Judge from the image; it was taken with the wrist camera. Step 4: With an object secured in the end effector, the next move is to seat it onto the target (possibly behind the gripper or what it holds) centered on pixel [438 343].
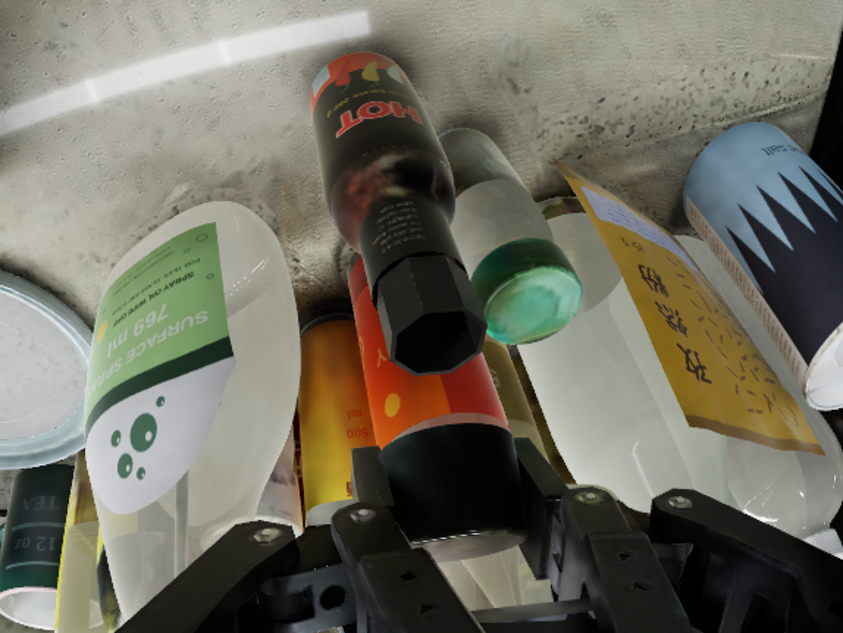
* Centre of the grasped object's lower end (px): x=445, y=448
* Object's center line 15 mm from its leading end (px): x=453, y=507
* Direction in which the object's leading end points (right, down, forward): [-0.06, -0.92, 0.39]
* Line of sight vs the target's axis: 49°
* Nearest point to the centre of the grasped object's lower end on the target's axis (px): x=467, y=442
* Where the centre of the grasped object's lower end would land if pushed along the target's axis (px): x=418, y=349

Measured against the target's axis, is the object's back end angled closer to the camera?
No

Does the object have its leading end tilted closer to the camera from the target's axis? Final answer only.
Yes

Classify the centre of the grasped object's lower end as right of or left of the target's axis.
Left

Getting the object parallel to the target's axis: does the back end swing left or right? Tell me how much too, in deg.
6° right
